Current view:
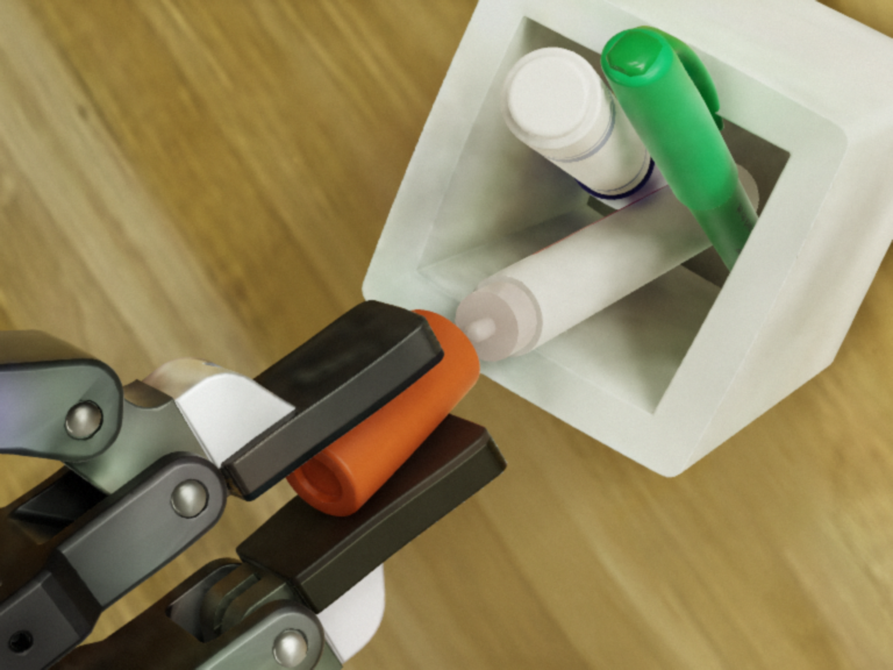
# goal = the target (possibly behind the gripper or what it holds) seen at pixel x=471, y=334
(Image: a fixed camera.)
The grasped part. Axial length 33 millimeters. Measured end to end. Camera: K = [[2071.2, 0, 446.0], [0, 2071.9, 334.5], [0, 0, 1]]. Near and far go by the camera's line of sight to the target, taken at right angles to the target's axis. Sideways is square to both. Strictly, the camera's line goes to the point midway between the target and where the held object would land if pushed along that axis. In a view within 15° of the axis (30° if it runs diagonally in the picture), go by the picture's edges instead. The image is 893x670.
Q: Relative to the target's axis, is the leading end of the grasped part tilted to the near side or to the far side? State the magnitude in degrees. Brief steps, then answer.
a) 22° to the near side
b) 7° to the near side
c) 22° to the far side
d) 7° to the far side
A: Leading end at [438, 349]
30 mm back along its center line: [328, 467]
If it were straight, that would be at [349, 390]
The difference has a component of 64.4 px to the far side
At about 5.84 px/mm, that's 64.4 / 5.84 = 11.0 mm
Its tail end leans asin(11.0 / 30) = 22° that way, so its leading end points to the near side
So: a

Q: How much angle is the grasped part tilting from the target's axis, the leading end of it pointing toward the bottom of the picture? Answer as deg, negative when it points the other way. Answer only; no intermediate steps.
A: -18

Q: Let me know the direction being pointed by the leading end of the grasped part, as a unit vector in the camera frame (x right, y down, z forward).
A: [0.54, -0.58, 0.61]

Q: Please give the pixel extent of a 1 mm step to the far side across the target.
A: 5.5

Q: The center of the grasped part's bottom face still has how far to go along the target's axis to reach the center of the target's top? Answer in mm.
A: 12.3 mm

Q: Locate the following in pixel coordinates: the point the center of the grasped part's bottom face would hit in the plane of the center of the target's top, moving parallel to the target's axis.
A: [470, 334]

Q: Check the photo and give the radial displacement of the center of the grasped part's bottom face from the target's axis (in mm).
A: 0.2 mm
